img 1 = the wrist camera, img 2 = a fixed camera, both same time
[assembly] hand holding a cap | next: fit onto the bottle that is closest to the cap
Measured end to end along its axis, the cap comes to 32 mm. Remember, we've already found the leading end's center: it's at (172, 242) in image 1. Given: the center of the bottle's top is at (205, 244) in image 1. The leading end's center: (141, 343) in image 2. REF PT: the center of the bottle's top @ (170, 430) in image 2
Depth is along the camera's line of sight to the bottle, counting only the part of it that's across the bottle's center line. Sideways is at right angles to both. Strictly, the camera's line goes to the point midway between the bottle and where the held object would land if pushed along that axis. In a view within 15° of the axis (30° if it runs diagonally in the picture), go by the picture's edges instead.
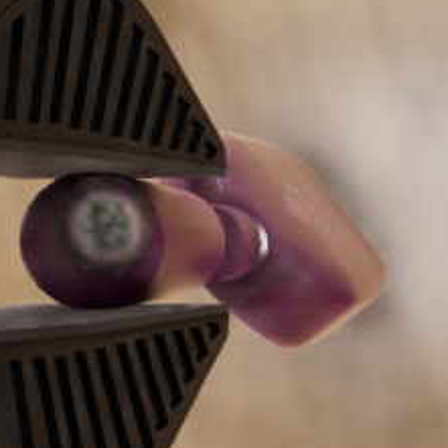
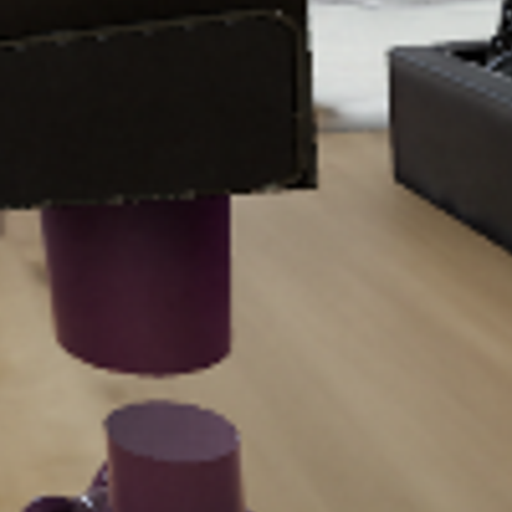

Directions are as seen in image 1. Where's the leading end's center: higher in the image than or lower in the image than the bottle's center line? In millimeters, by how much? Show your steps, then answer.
Leading end at (172, 242), bottle at (205, 244)
Gap along the axis ≈ 8.6 mm
Pushed straight on, it lands at (192, 241)
Its miss has a component of 3.2 px toward the top of the picture
Scale that way ≈ 6.79 px/mm
Offset = 3.2 / 6.79 = 0.5 mm
=> 0.5 mm higher

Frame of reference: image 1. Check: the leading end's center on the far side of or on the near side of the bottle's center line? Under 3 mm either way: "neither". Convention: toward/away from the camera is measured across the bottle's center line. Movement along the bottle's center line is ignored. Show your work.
Image 1: leading end at (172, 242), bottle at (205, 244)
Image 2: leading end at (141, 343), bottle at (170, 430)
Let g be the gap along the axis, d the offset away from image 1's camera, and s the offset downward in image 1
s ≈ -0.5 mm
In image 1 it looks 4.4 mm out along the axis: 0.3 g + 0.95 d = 4.4
In image 2 it looks 7.7 mm out along the axis: 0.88 g - 0.04 d - 0.48 s = 7.7
Solving: g = 8.6 mm, d = 1.9 mm
=> neither
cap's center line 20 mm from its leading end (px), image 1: (121, 241)
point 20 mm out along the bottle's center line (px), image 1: (157, 246)
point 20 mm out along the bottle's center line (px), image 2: (154, 232)
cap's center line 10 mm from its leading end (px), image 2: (133, 244)
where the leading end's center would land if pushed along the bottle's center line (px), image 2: (148, 426)
